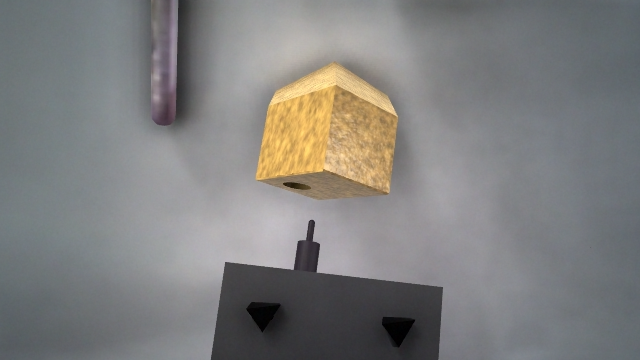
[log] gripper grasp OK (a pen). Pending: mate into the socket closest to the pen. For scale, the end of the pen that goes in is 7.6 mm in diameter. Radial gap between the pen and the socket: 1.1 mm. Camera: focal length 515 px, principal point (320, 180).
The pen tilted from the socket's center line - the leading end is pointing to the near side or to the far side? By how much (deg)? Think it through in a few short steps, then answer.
If it were straight, the pen would be seen about 81° from end-on
It's seen about 74° from end-on
Its back end leans 81 - 74 = 7° to the near side, so its leading end points to the far side
Answer: Far side, 7°

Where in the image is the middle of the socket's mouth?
(297, 186)

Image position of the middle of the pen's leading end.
(312, 219)

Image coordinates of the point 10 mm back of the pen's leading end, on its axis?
(308, 248)

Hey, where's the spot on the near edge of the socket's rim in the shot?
(297, 182)

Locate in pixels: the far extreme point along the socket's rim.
(296, 189)

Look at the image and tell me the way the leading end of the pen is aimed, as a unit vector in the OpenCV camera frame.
[0.13, -0.93, 0.35]

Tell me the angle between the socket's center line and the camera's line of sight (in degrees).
78°

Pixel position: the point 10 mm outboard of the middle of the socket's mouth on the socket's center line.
(292, 214)

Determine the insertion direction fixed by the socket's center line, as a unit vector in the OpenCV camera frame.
[0.14, -0.96, 0.23]

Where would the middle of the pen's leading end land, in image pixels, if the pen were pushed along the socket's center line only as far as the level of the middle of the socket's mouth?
(316, 189)

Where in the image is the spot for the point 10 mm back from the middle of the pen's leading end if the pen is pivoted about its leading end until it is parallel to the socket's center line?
(307, 248)

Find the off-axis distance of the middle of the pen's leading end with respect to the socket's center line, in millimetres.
6.9 mm
